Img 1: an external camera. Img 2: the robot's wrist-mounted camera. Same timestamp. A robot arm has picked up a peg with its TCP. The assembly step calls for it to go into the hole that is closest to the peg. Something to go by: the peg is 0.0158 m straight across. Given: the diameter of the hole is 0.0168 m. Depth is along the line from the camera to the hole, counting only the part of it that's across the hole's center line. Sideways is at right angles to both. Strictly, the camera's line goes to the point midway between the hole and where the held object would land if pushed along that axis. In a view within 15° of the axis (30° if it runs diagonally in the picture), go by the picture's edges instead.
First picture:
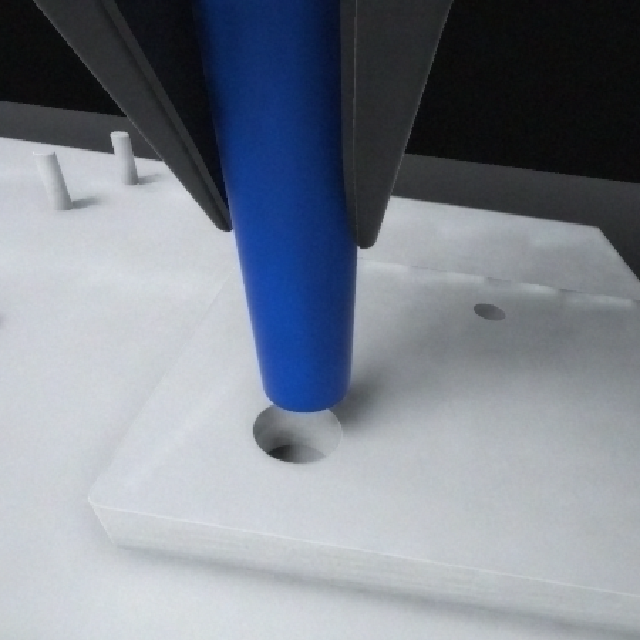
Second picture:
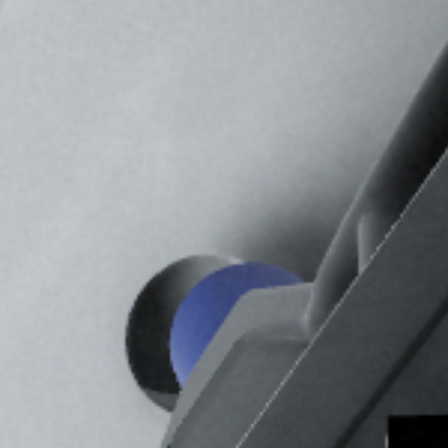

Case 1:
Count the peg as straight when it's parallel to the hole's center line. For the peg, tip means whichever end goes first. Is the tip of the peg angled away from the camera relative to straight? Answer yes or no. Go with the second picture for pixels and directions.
yes
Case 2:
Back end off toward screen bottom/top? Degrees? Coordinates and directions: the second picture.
Toward screen bottom, 8°
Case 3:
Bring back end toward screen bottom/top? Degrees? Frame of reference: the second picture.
Toward screen top, 8°
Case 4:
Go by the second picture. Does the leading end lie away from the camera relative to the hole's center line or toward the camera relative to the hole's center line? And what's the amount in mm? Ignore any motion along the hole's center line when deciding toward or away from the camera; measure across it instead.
0.5 mm away
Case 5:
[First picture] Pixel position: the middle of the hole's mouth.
x=298, y=429
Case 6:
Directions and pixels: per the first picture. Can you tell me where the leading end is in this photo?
x=306, y=381
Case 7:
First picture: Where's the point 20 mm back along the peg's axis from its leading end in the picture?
x=300, y=279
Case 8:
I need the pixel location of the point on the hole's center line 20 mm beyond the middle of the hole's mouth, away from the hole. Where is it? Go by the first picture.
x=302, y=340
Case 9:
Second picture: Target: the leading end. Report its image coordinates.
x=249, y=340
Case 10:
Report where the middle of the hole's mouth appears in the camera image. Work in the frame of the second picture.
x=207, y=337
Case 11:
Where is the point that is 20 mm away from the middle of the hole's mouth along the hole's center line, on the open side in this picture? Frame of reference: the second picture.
x=263, y=372
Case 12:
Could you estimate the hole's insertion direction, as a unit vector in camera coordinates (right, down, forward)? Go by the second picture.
[-0.22, -0.09, 0.97]
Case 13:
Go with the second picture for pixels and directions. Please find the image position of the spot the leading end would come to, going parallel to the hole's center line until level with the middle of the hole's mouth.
x=220, y=323
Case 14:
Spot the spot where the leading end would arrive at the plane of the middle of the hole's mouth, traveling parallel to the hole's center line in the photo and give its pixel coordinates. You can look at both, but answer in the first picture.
x=304, y=423
